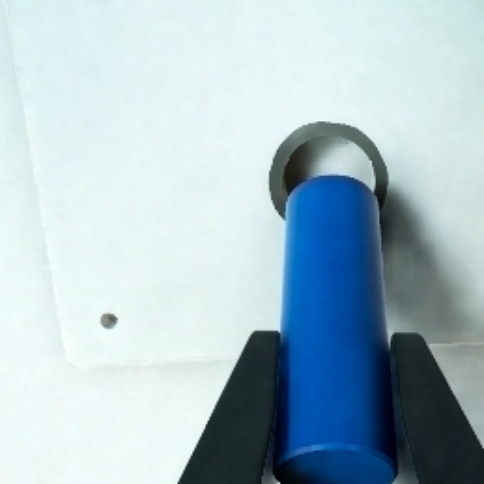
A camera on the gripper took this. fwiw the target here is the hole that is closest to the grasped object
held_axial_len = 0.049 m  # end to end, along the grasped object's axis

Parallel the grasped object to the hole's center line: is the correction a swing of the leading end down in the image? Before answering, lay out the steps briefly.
Leading end at (331, 207)
30 mm back along its center line: (334, 350)
If it were straight, that would be at (332, 243)
The difference has a component of 117.2 px down in the image
At about 6.88 px/mm, that's 117.2 / 6.88 = 17.0 mm
Its tail end leans asin(17.0 / 30) = 35° that way, so its leading end points up in the image
Answer: Yes

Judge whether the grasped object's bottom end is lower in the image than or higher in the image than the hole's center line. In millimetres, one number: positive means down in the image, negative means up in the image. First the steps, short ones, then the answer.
Leading end at (331, 207), hole at (328, 182)
Gap along the axis ≈ 7.4 mm
Pushed straight in, it lands at (331, 200)
Its miss has a component of 18.0 px down in the image
Scale that way ≈ 5.39 px/mm
Offset = 18.0 / 5.39 = 3.3 mm
Answer: 3.3

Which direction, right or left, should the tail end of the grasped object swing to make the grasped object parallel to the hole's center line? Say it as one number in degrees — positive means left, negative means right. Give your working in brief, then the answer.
Leading end at (331, 207)
30 mm back along its center line: (334, 350)
If it were straight, that would be at (332, 243)
The difference has a component of 3.3 px right
At about 7.19 px/mm, that's 3.3 / 7.19 = 0.5 mm
Its tail end leans asin(0.5 / 30) = 1° that way, so its leading end points left
Answer: 1
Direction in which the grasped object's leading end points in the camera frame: [0.03, -0.74, 0.67]
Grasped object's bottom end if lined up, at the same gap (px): (328, 188)
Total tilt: 35°
